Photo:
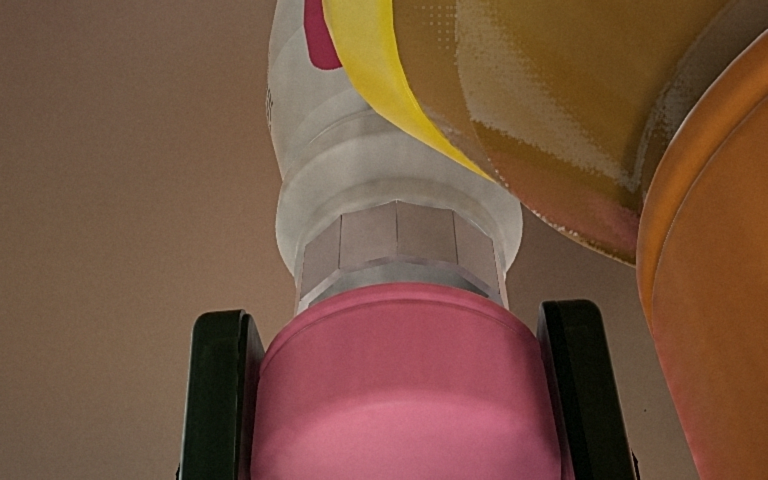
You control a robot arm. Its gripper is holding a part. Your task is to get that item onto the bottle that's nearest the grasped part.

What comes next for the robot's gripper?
Move the part 5.8 mm away from the camera. Then push it straight on.
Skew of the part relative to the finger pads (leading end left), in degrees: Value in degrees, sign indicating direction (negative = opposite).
0
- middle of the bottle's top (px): (401, 336)
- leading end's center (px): (403, 382)
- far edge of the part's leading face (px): (405, 468)
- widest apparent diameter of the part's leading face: 289 px
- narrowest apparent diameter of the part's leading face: 191 px
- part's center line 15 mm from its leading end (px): (406, 475)
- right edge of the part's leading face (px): (547, 378)
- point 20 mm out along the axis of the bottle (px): (404, 444)
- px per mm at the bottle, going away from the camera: 4.4
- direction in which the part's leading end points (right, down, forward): [-0.01, -0.64, 0.76]
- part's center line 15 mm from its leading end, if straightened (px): (405, 476)
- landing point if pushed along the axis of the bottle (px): (401, 309)
